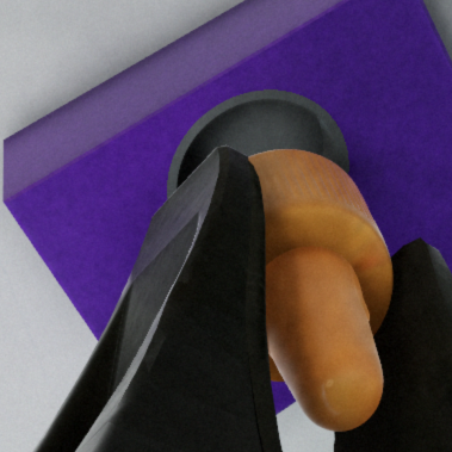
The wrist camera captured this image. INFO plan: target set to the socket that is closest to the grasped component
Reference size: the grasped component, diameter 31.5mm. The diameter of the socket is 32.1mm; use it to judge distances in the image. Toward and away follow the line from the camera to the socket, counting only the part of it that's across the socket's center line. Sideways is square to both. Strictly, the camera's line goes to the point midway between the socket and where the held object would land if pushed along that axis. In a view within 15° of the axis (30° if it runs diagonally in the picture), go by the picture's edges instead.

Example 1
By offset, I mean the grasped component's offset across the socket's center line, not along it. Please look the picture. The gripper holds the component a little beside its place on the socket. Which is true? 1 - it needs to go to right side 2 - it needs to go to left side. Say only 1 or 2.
1
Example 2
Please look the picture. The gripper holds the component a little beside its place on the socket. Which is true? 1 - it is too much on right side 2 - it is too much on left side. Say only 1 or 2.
2
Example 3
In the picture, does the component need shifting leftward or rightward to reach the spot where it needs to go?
It needs shifting rightward.
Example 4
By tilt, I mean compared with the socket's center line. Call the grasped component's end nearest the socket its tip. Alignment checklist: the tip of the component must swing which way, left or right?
left
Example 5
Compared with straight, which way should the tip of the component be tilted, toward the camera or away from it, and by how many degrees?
Toward the camera, 2°
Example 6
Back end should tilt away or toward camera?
away
